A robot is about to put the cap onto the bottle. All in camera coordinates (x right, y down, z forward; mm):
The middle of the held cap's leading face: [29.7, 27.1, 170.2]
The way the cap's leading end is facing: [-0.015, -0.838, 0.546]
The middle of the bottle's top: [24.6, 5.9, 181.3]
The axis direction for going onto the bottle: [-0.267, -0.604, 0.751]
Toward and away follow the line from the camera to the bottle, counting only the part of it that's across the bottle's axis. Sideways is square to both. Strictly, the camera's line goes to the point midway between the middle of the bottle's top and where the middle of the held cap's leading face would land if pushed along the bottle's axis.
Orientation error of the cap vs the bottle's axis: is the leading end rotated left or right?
right
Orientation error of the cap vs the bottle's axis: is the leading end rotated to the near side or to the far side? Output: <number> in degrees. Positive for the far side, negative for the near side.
-11
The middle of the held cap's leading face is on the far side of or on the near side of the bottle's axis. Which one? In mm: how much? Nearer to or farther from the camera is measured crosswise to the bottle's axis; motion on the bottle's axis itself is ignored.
far side, 8.2 mm
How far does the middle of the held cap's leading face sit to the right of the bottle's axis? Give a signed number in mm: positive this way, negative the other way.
-5.0
